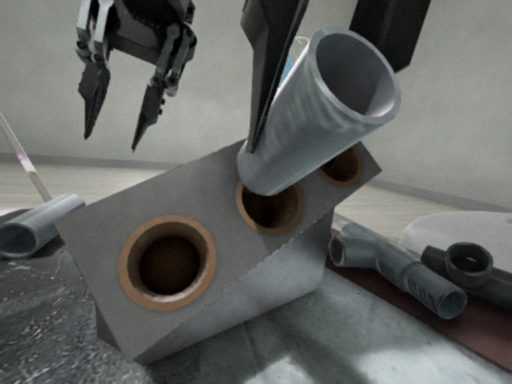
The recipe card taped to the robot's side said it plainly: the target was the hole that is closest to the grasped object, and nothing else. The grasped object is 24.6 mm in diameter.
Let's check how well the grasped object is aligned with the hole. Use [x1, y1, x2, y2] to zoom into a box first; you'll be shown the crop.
[150, 0, 400, 250]
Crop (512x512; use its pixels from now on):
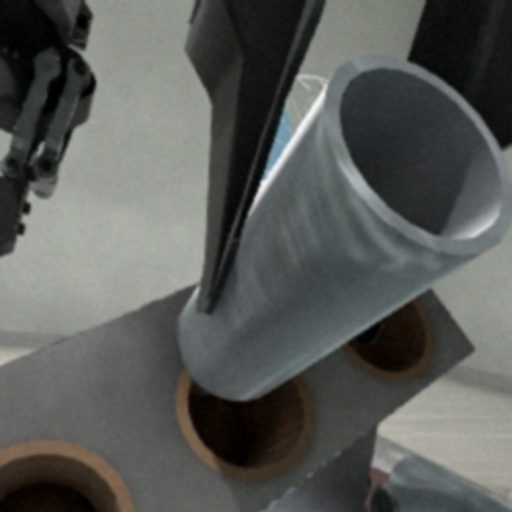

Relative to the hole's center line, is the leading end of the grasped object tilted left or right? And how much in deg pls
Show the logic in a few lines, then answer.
Leading end at (233, 343)
50 mm back along its center line: (404, 172)
If it were straight, that would be at (393, 153)
The difference has a component of 9.0 px right
At about 7.85 px/mm, that's 9.0 / 7.85 = 1.1 mm
Its tail end leans asin(1.1 / 50) = 1° that way, so its leading end points left
=> Left, 1 deg

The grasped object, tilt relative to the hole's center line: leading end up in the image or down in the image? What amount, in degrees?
Up, 3 deg

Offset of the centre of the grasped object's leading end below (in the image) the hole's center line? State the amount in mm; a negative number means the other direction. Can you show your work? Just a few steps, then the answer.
Leading end at (233, 343), hole at (248, 406)
Gap along the axis ≈ 8.9 mm
Pushed straight in, it lands at (219, 360)
Its miss has a component of 42.4 px up in the image
Scale that way ≈ 4.23 px/mm
Offset = 42.4 / 4.23 = 10.0 mm
=> -10.0

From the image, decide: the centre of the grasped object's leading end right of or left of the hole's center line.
Left

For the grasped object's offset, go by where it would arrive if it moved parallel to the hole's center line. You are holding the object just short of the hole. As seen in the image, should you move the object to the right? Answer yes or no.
Yes
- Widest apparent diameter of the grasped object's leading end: 121 px
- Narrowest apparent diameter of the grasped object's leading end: 103 px
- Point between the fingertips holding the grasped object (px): (283, 332)
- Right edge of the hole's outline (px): (304, 412)
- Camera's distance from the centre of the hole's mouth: 10.4 cm
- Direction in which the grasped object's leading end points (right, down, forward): [-0.35, 0.28, 0.89]
